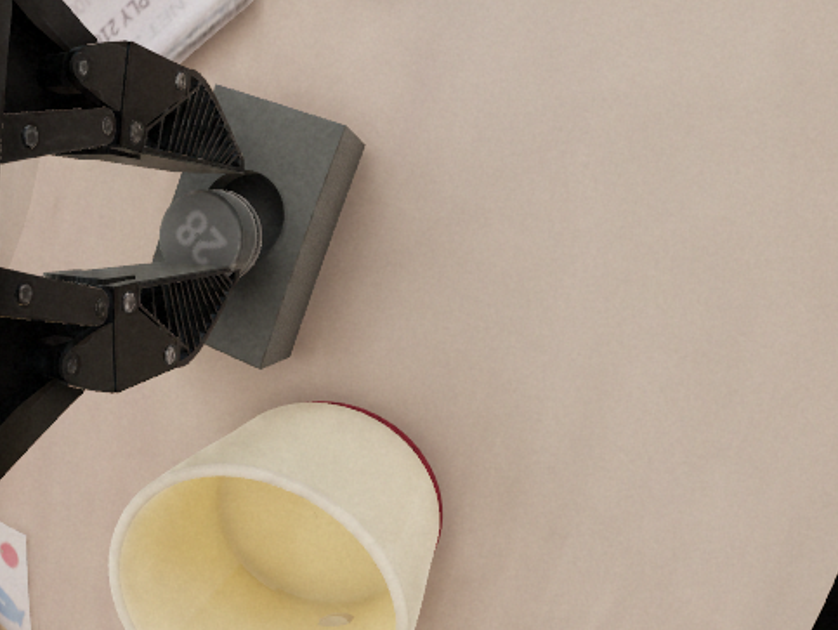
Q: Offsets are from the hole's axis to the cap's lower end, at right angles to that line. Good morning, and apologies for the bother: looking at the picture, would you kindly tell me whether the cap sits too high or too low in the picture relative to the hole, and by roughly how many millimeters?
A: Too low, by 8 mm
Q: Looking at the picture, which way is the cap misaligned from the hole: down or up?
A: Down
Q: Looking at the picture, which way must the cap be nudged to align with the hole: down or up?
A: Up
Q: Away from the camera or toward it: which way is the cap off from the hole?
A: away
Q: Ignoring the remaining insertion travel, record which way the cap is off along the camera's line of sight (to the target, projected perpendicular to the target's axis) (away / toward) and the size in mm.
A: Away, 2 mm
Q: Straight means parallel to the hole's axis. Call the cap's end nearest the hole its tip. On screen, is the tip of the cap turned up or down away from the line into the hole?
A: up
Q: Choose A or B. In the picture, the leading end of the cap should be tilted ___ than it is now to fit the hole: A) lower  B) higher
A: A
